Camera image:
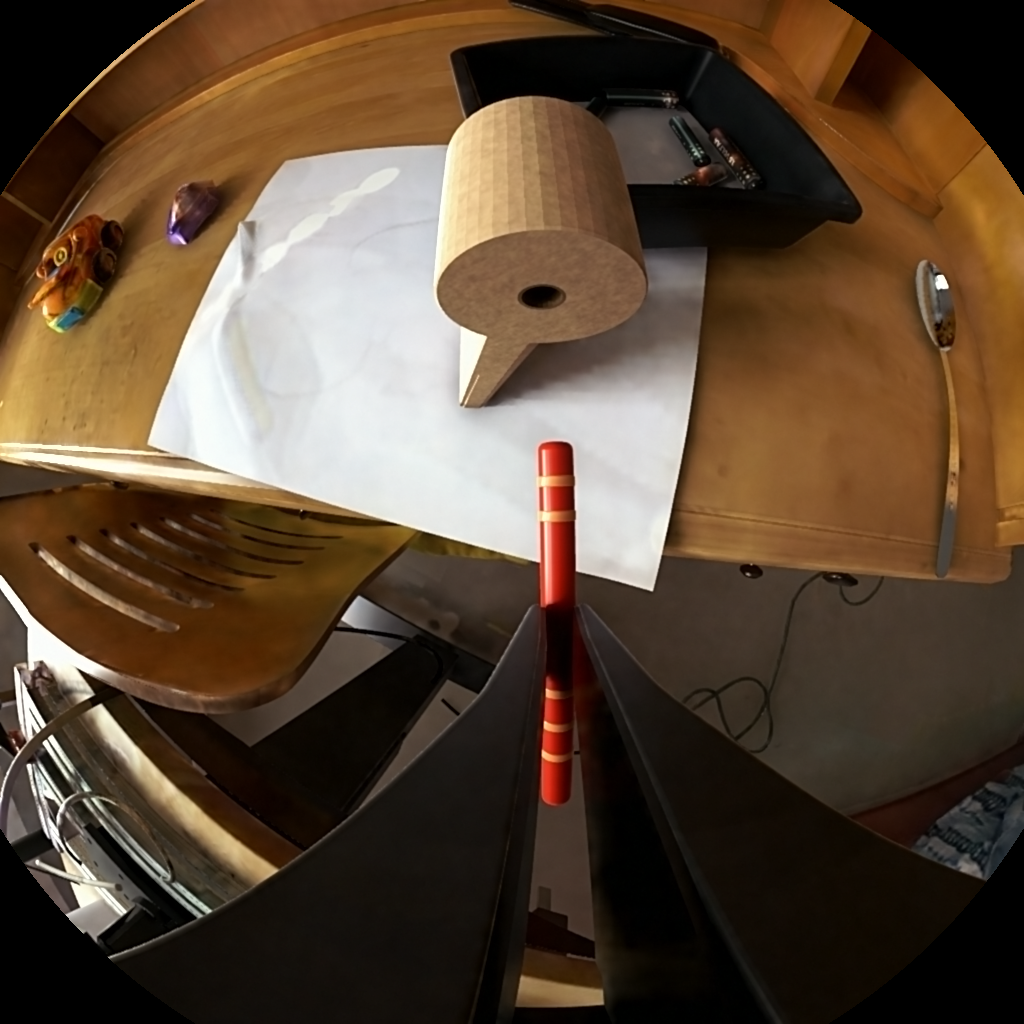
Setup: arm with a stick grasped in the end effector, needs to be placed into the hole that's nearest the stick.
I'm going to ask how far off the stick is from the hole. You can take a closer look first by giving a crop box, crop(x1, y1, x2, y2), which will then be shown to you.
crop(370, 210, 830, 670)
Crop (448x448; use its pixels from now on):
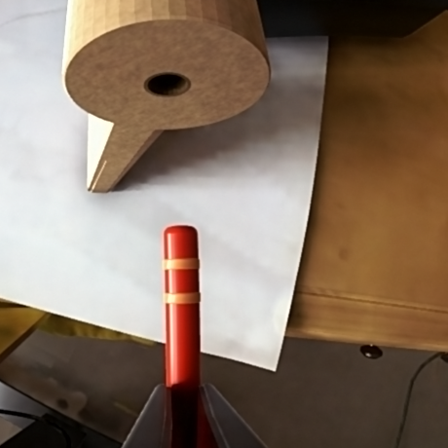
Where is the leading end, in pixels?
(180, 226)
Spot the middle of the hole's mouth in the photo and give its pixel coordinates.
(167, 85)
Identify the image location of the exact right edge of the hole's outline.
(187, 84)
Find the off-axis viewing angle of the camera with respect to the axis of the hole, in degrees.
57°
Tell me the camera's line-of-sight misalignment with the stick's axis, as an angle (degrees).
83°
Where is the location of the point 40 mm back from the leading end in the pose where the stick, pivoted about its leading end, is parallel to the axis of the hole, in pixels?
(183, 421)
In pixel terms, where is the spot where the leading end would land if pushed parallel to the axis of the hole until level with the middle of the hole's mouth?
(173, 90)
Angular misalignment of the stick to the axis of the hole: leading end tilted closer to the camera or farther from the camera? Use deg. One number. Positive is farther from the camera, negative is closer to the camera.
-6
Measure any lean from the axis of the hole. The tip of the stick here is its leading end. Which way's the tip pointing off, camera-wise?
Toward the camera.
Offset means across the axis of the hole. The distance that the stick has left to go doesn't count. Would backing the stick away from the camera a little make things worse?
Yes
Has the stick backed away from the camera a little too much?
Yes
